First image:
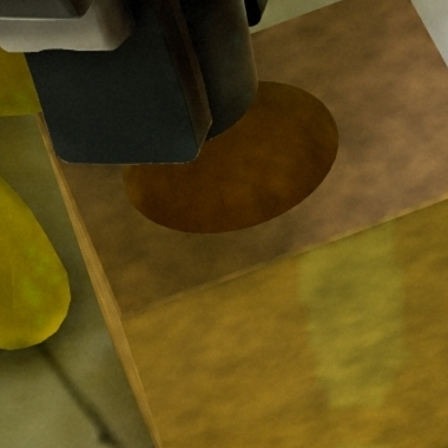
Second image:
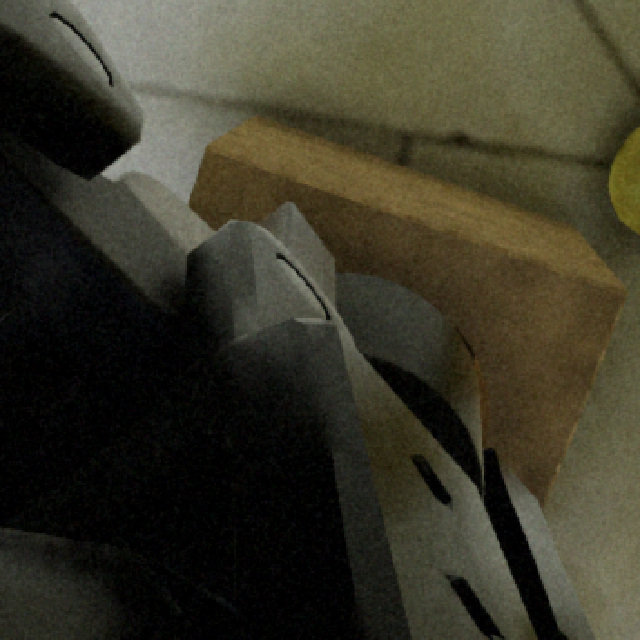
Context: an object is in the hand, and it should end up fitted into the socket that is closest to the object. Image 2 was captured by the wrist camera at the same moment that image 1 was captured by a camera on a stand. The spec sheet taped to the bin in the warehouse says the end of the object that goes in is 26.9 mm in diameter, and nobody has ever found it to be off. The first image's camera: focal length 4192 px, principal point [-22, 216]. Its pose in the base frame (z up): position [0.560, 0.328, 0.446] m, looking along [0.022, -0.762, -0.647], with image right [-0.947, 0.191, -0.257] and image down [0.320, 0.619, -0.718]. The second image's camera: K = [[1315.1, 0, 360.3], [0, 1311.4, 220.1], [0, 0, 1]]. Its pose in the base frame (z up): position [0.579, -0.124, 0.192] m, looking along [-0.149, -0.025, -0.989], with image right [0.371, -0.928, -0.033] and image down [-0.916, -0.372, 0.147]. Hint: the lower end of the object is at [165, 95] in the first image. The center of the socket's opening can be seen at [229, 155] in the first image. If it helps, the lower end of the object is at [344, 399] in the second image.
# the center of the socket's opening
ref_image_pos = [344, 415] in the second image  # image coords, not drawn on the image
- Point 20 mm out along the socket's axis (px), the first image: [199, 53]
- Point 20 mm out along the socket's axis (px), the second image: [335, 475]
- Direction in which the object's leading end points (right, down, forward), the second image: [0.05, -0.23, 0.97]
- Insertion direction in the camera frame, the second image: [0.03, -0.15, 0.99]
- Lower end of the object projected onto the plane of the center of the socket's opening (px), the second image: [350, 358]
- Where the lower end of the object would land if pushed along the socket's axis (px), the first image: [191, 177]
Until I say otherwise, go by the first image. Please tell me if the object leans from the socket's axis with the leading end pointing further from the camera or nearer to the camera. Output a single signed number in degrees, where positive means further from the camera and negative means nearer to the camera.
-1
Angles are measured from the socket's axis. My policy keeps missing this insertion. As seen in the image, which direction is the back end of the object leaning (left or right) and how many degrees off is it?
Right, 5 degrees
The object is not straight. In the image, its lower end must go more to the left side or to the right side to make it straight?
right
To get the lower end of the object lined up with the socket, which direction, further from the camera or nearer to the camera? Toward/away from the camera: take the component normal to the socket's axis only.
Further
